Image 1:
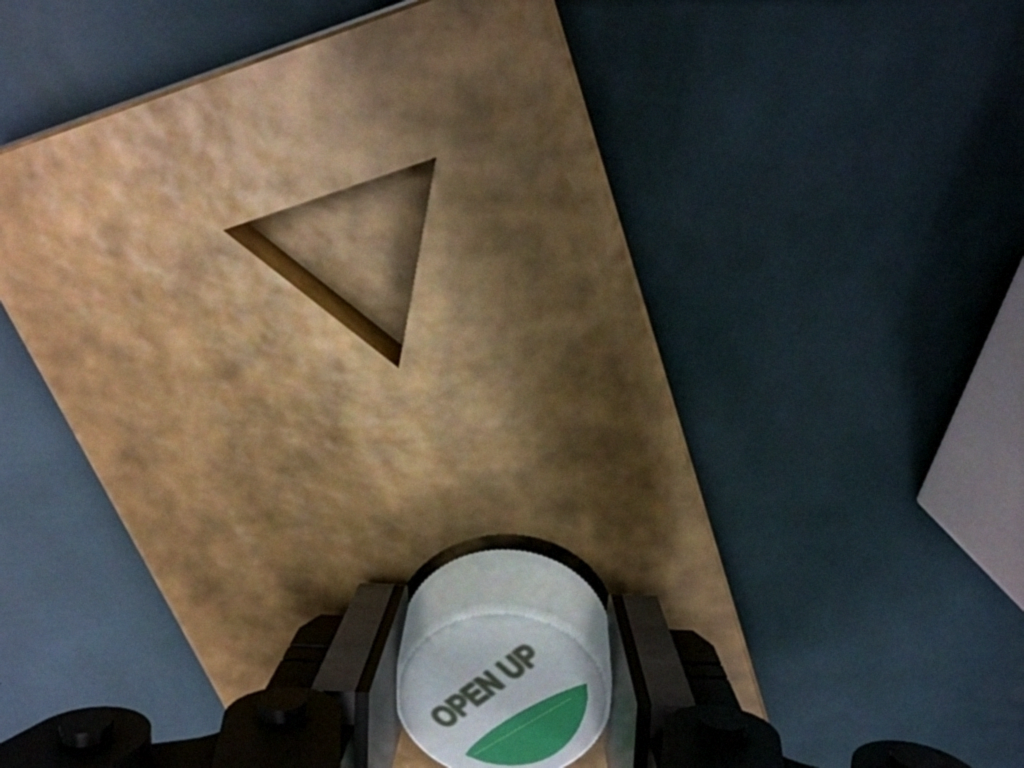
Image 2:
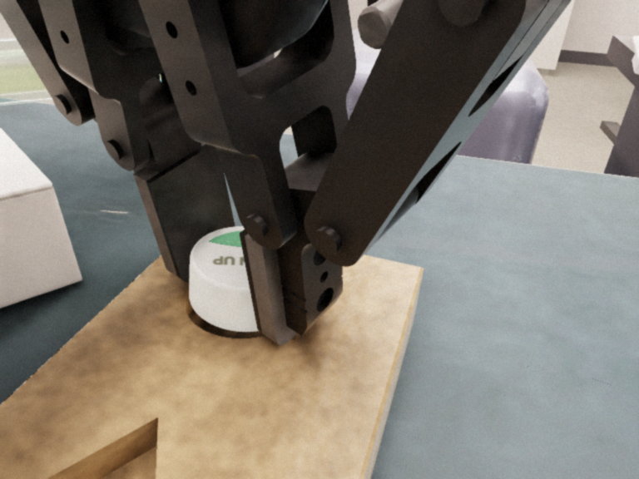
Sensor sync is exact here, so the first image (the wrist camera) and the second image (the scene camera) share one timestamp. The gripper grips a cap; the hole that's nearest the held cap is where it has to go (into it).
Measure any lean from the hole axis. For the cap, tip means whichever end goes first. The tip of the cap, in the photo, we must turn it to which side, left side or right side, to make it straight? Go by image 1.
left
